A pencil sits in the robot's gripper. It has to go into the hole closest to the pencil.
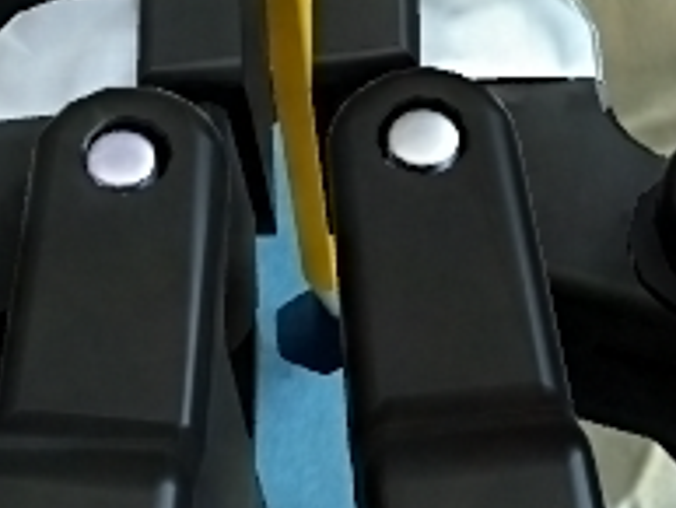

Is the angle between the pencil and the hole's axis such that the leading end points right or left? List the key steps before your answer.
Leading end at (339, 319)
50 mm back along its center line: (310, 83)
If it were straight, that would be at (341, 77)
The difference has a component of 31.2 px left
At about 10.18 px/mm, that's 31.2 / 10.18 = 3.1 mm
Its back end leans asin(3.1 / 50) = 4° that way, so its leading end points right
=> Right

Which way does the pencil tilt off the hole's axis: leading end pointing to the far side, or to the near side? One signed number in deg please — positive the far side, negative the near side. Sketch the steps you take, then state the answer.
Leading end at (339, 319)
50 mm back along its center line: (310, 83)
If it were straight, that would be at (341, 77)
The difference has a component of 5.5 px to the near side
At about 8.23 px/mm, that's 5.5 / 8.23 = 0.7 mm
Its back end leans asin(0.7 / 50) = 1° that way, so its leading end points to the far side
=> 1
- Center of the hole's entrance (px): (321, 329)
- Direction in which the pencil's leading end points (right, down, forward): [0.09, 0.59, 0.81]
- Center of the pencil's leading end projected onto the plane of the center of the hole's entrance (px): (339, 330)
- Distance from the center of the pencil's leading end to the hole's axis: 2.2 mm
